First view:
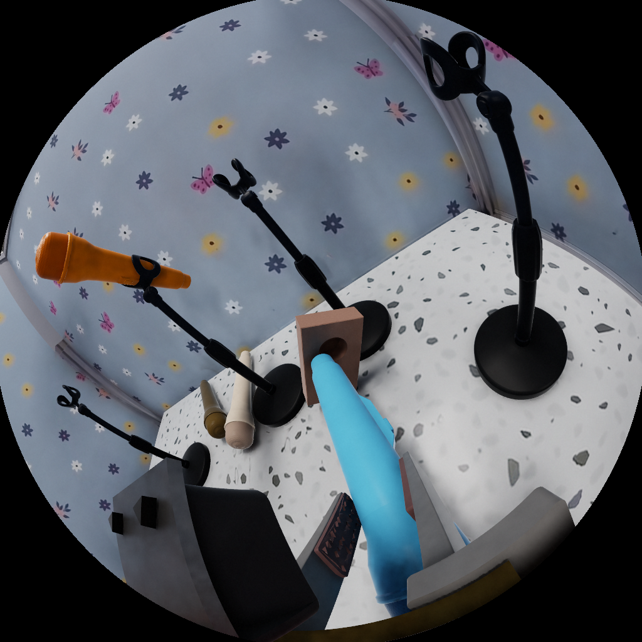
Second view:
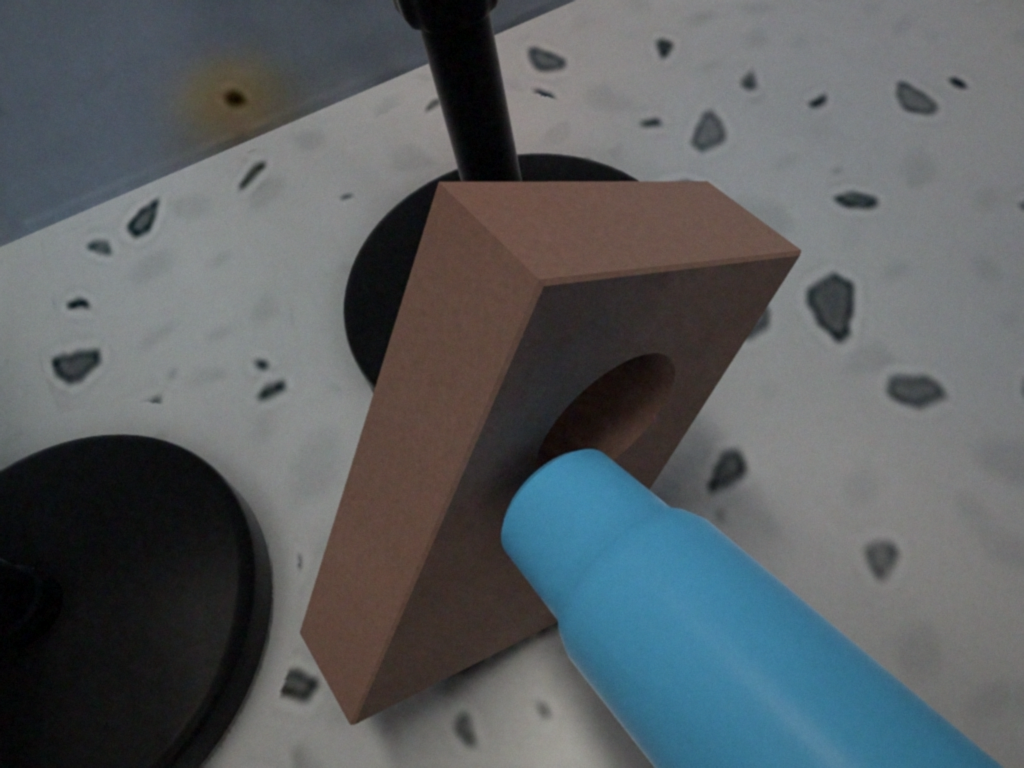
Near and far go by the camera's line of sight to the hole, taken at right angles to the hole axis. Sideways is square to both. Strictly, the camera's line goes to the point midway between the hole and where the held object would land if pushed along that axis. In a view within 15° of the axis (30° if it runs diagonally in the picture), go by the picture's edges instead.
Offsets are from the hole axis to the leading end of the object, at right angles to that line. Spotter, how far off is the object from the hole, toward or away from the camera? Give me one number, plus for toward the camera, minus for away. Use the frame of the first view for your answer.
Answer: -2.5 mm
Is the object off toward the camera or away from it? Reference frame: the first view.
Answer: away
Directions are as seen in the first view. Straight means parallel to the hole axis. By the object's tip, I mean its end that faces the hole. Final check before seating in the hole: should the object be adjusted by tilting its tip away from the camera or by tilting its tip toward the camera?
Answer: It should be adjusted by tilting its tip 9° toward the camera.
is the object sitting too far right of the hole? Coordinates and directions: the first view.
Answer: no
